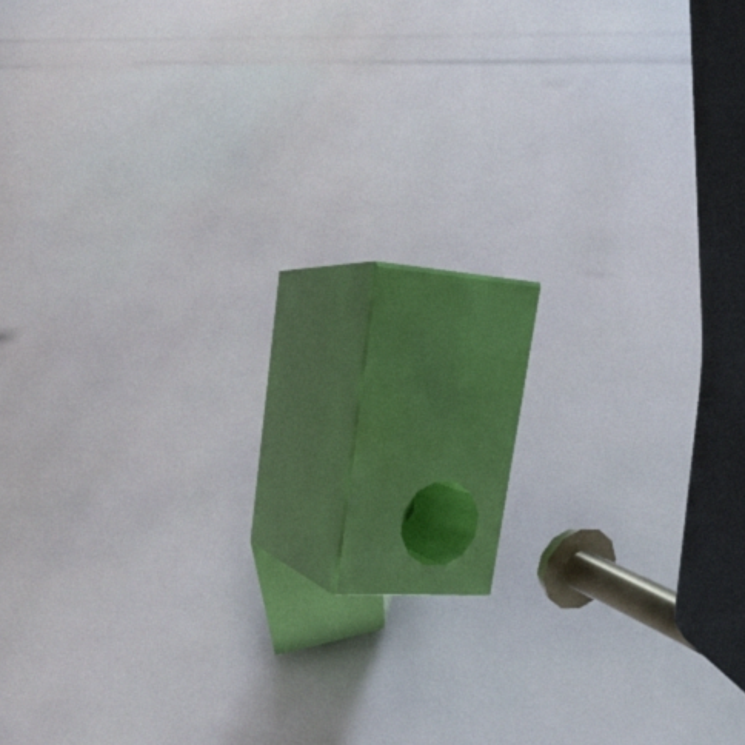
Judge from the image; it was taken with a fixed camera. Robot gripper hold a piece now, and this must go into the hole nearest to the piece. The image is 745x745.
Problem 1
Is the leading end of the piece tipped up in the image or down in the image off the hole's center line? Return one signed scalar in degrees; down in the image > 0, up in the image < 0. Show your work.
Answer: Leading end at (563, 561)
10 mm back along its center line: (622, 590)
If it were straight, that would be at (622, 583)
The difference has a component of 6.2 px down in the image
At about 8.94 px/mm, that's 6.2 / 8.94 = 0.7 mm
Its rear end leans asin(0.7 / 10) = 4° that way, so its leading end points up in the image
Final answer: -4
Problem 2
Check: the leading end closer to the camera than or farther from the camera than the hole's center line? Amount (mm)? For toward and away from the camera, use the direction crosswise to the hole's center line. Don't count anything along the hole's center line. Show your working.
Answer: Leading end at (563, 561), hole at (440, 524)
Gap along the axis ≈ 28.7 mm
Pushed straight in, it lands at (437, 514)
Its miss has a component of 6.1 px closer to the camera
Scale that way ≈ 5.62 px/mm
Offset = 6.1 / 5.62 = 1.1 mm
Final answer: 1.1 mm closer
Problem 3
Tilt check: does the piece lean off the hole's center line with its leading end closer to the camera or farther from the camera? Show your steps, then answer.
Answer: Leading end at (563, 561)
10 mm back along its center line: (622, 590)
If it were straight, that would be at (622, 583)
The difference has a component of 3.8 px farther from the camera
At about 6.87 px/mm, that's 3.8 / 6.87 = 0.6 mm
Its rear end leans asin(0.6 / 10) = 3° that way, so its leading end points closer to the camera
Final answer: closer
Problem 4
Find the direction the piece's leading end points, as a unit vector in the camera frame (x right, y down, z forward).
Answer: [-0.32, -0.31, 0.90]
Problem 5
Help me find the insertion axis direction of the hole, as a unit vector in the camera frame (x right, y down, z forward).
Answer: [-0.30, -0.23, 0.93]
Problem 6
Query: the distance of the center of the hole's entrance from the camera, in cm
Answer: 14.6 cm
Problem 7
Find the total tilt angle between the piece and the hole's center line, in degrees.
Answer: 5
